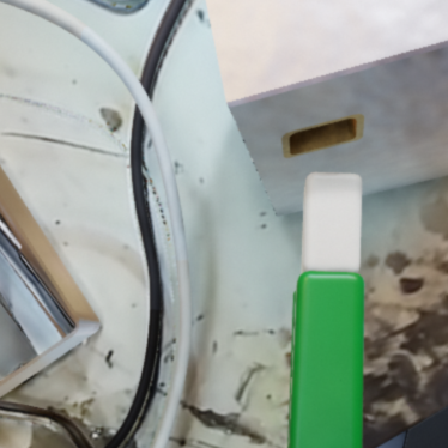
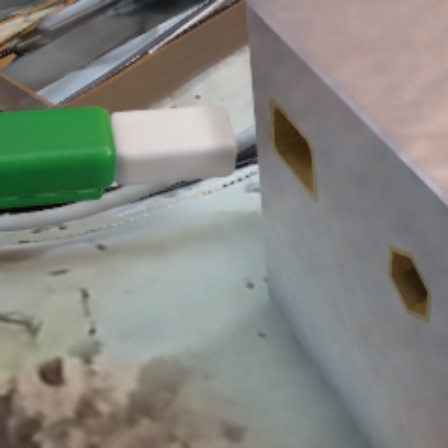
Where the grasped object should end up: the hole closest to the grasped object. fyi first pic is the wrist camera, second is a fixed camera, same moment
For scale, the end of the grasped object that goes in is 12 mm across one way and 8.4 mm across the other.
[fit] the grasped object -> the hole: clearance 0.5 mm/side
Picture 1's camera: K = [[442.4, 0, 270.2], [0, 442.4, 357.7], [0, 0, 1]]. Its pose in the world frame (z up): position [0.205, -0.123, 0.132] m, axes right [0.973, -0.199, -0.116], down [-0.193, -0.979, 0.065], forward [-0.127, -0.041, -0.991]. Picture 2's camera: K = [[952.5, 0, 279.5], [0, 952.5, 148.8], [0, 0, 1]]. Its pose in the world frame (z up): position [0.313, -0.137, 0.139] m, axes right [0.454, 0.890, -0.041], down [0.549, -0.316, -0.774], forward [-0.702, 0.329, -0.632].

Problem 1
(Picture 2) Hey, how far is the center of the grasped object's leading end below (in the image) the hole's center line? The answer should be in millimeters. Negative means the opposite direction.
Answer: -4
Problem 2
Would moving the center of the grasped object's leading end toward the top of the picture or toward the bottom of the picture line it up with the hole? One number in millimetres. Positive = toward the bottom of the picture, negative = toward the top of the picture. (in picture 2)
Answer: 4
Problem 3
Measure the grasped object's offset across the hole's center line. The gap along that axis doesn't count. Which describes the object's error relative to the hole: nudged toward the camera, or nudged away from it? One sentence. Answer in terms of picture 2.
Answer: It's nudged toward the camera.
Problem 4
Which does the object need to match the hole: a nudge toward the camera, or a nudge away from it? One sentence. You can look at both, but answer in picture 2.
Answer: It needs a nudge away from the camera.
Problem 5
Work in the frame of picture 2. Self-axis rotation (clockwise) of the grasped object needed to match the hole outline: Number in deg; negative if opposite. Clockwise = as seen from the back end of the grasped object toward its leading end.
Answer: -7
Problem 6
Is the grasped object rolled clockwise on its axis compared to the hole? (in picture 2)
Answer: Yes
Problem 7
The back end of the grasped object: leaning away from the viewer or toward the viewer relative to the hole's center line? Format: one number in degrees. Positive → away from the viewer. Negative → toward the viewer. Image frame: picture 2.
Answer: 5
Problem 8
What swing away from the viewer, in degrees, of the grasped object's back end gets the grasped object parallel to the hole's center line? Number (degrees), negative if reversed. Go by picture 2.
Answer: -5
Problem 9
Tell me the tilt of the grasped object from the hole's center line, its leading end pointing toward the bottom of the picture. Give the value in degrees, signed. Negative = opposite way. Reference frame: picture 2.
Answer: 14
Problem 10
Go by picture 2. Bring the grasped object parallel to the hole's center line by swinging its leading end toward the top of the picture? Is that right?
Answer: Yes
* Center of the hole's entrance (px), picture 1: [322, 136]
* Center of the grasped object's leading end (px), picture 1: [332, 179]
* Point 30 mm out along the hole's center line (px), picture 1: [353, 295]
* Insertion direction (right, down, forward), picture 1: [-0.20, -0.98, -0.04]
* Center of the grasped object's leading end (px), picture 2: [231, 140]
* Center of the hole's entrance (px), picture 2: [292, 147]
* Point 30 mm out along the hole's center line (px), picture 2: [105, 214]
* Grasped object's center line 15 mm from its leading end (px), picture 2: [128, 148]
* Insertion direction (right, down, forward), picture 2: [0.89, -0.32, 0.33]
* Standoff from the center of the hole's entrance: 10 mm
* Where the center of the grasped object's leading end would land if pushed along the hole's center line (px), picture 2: [290, 119]
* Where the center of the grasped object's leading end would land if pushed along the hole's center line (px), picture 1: [321, 124]
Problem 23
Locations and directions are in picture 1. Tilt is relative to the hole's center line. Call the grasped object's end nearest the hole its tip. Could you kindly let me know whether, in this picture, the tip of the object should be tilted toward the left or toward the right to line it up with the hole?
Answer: The tip should be tilted toward the left.
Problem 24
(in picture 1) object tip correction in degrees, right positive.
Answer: -12
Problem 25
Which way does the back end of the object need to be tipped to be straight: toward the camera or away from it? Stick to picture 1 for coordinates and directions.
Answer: The back end needs to be tipped away from the camera.
